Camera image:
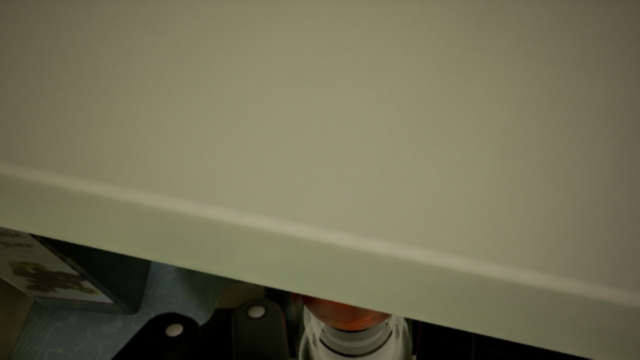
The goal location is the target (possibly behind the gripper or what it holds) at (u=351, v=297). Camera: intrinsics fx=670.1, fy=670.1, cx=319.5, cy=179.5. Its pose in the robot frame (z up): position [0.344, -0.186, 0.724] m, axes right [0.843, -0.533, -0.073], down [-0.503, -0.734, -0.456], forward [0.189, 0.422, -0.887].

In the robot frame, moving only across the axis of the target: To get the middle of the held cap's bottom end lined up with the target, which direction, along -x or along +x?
-x

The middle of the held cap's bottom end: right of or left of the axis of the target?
Right

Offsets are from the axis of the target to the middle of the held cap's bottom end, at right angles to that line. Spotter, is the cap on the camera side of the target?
No

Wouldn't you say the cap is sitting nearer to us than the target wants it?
No

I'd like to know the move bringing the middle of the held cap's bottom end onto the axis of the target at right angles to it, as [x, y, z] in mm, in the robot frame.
[-2.6, -3.3, 0.0]

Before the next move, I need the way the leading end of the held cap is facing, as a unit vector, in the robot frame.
[-0.02, -0.02, -1.00]

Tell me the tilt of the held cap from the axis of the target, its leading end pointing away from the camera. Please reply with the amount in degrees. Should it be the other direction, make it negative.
-1
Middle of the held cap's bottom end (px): (352, 276)
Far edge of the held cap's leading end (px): (347, 226)
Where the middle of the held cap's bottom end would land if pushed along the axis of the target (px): (352, 283)
